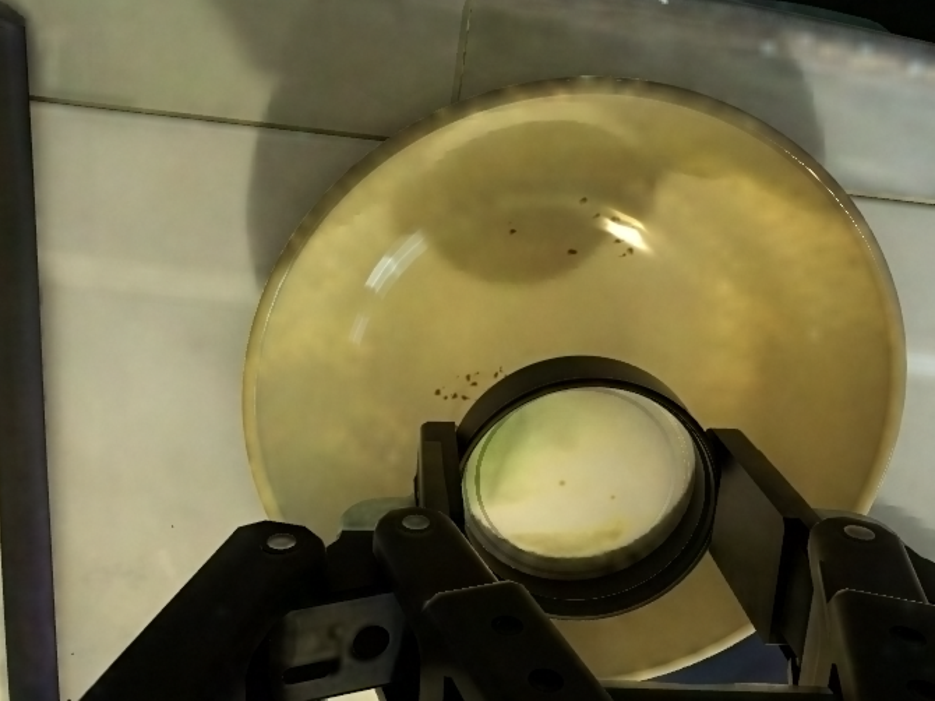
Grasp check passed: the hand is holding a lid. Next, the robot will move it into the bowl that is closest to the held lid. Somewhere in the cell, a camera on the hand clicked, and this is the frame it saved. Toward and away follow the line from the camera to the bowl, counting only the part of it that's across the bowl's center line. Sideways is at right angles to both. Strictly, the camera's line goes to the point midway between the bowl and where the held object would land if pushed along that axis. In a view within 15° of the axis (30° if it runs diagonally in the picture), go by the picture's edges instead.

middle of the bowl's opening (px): (572, 416)
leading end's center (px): (572, 472)
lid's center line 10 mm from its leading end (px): (582, 499)
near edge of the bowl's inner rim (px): (446, 123)
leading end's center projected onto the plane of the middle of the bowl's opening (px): (554, 427)
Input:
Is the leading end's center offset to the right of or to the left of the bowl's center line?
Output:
left
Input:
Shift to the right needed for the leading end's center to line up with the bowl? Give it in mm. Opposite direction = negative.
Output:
4.4
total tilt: 2°
